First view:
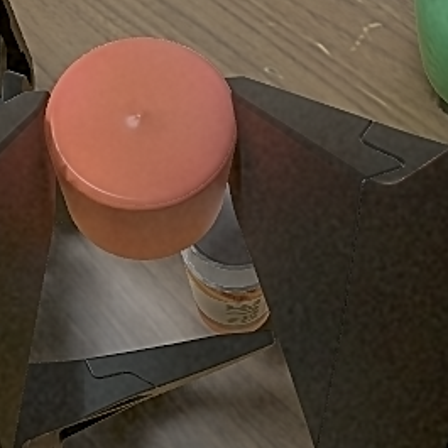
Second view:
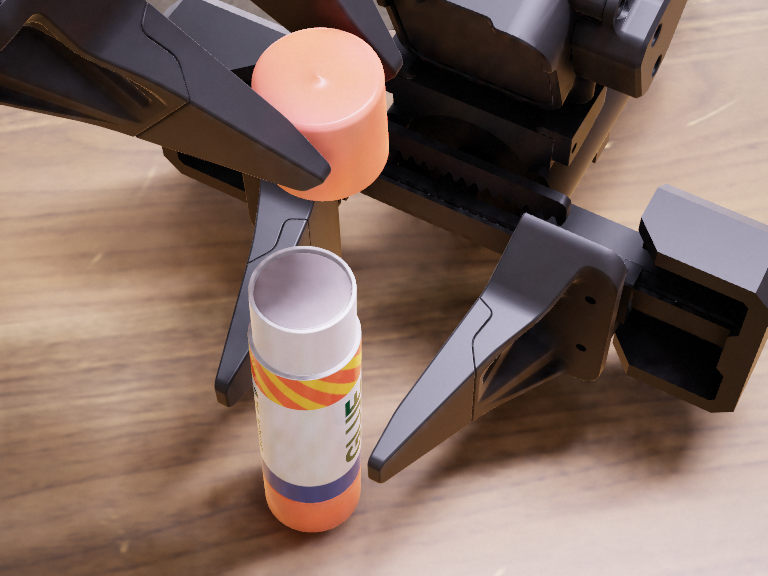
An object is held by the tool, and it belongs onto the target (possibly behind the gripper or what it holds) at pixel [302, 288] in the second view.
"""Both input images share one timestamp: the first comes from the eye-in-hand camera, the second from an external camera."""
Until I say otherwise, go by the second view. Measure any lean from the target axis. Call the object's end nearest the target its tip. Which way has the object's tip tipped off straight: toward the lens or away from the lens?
Away from the lens, by 5°.

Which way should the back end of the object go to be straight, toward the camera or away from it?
Away from the camera, by 5°.

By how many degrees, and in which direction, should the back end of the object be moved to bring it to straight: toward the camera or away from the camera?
5°, away from the camera

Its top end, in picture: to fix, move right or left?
right

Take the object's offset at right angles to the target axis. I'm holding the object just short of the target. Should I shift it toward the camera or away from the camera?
I should shift it toward the camera.

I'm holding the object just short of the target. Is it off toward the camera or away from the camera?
It's off away from the camera.

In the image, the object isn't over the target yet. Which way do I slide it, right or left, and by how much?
Left, 6.4 mm

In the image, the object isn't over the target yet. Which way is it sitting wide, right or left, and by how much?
Right, 6.4 mm
